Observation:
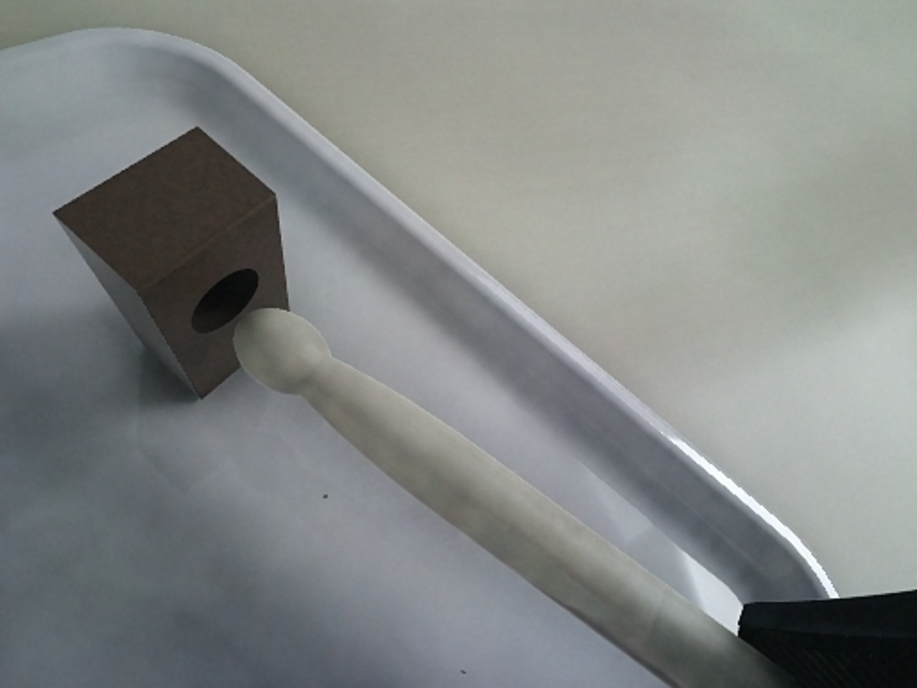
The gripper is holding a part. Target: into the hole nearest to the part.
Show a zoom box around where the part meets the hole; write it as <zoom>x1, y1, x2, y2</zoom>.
<zoom>140, 220, 460, 540</zoom>
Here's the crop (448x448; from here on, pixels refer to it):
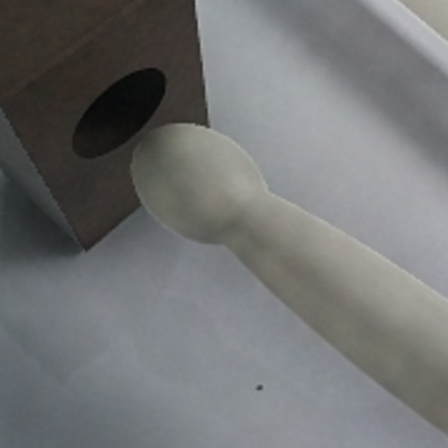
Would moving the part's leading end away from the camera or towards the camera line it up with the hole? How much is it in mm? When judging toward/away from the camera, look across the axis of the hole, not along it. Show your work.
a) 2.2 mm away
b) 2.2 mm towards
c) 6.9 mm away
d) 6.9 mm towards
Leading end at [143, 141], hole at [121, 113]
Gap along the axis ≈ 4.0 mm
Pushed straight in, it lands at [122, 122]
Its miss has a component of 7.3 px away from the camera
Scale that way ≈ 3.36 px/mm
Offset = 7.3 / 3.36 = 2.2 mm
=> b
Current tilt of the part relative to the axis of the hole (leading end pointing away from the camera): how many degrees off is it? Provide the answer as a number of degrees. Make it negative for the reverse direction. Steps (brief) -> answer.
Leading end at [143, 141]
30 mm back along its center line: [321, 273]
If it were straight, that would be at [306, 290]
The difference has a component of 0.9 px away from the camera
At about 1.15 px/mm, that's 0.9 / 1.15 = 0.8 mm
Its rear end leans asin(0.8 / 30) = 2° that way, so its leading end points towards the camera
=> -2
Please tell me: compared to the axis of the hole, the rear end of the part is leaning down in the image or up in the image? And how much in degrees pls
up, 6°
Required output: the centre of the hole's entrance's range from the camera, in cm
11.7 cm
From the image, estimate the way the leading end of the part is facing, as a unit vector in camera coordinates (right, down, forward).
[-0.81, -0.58, 0.07]
